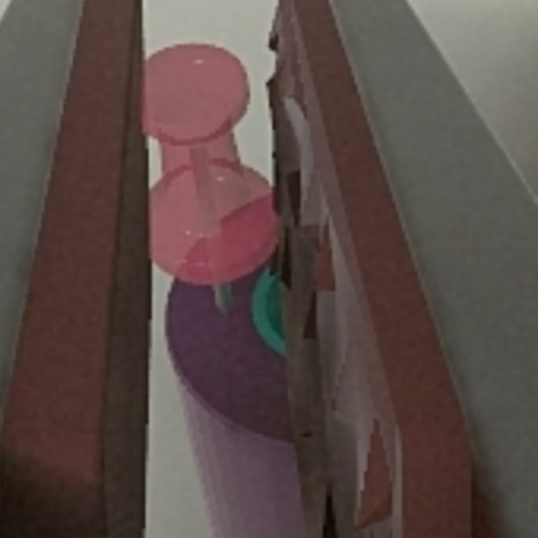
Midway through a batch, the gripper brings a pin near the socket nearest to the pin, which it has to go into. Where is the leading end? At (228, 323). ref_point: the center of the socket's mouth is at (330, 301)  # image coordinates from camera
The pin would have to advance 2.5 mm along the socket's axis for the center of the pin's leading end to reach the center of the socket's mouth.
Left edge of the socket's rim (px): (264, 309)
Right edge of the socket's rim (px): (396, 293)
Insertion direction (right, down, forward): [0.13, 0.76, 0.64]
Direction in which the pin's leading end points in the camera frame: [0.12, 0.71, 0.69]
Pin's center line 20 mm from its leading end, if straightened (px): (190, 110)
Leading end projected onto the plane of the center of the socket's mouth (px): (232, 346)

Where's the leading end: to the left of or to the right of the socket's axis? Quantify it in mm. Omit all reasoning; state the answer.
Left, 7.4 mm

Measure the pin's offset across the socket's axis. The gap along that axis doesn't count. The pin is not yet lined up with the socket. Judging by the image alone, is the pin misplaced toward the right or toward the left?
Toward the left

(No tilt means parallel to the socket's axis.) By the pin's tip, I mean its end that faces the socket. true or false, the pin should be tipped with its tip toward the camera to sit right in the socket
true

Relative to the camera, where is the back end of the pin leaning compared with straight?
Toward the camera

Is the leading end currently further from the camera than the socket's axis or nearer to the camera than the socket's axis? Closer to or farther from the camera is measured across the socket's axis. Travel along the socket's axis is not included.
Nearer

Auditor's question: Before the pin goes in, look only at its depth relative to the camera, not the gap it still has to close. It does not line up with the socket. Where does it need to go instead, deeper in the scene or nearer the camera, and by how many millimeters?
Deeper in the scene, 2.9 mm
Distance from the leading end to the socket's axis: 7.9 mm
